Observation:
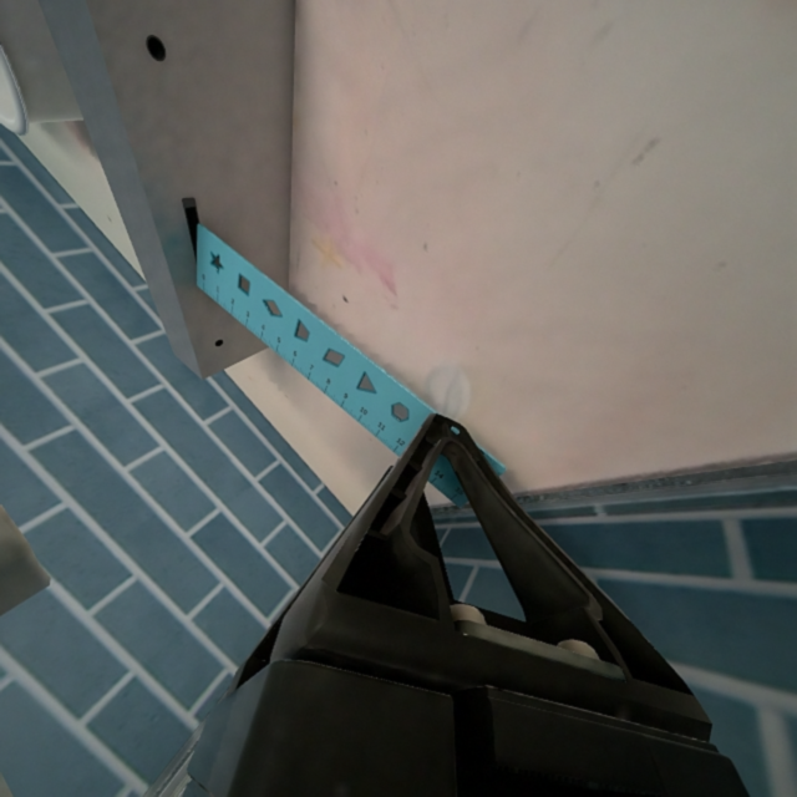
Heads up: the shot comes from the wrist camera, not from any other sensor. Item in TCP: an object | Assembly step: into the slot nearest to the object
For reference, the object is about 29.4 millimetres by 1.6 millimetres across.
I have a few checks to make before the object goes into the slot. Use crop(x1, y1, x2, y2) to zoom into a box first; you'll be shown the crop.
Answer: crop(160, 190, 390, 420)
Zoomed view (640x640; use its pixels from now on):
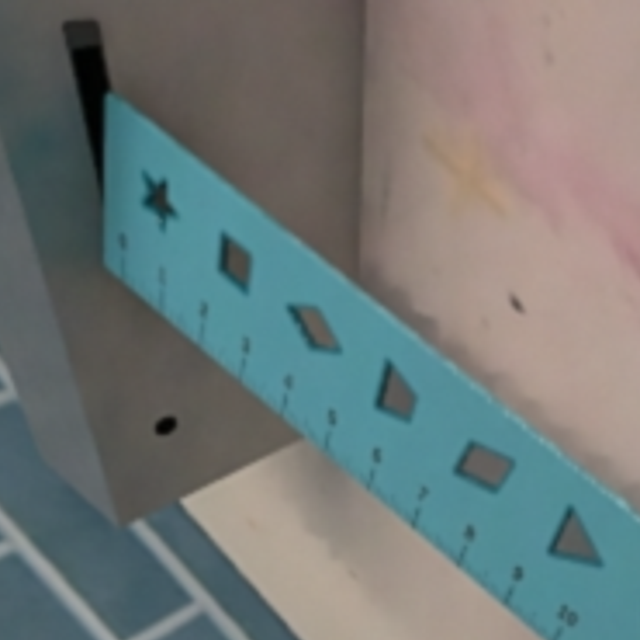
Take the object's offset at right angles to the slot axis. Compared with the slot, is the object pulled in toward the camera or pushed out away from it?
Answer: Pushed out
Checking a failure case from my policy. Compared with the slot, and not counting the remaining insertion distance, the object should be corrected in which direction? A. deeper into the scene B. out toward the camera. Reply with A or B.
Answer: B
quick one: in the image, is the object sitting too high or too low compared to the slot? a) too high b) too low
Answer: b
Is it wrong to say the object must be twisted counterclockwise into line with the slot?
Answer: No
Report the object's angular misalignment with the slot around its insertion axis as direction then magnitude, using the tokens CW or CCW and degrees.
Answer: CW 12
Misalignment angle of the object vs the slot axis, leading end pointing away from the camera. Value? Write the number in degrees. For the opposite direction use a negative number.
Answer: -1
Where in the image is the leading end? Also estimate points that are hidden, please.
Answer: [108, 183]
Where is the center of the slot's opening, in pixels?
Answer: [108, 153]
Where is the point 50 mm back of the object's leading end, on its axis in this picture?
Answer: [321, 360]
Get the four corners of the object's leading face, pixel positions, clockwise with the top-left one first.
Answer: [104, 90], [115, 91], [112, 264], [103, 265]
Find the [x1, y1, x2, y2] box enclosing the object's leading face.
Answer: [103, 90, 115, 265]
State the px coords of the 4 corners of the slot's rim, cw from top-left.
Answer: [70, 48], [100, 45], [139, 240], [115, 246]
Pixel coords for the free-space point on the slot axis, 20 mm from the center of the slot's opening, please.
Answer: [190, 219]
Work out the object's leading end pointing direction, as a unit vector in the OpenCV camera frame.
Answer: [-0.77, -0.62, 0.15]
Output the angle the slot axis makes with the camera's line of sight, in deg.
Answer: 39 degrees
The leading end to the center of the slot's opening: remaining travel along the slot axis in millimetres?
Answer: 1.5 mm
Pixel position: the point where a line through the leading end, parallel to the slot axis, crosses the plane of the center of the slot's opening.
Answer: [103, 179]
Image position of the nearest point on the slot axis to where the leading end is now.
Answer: [114, 158]
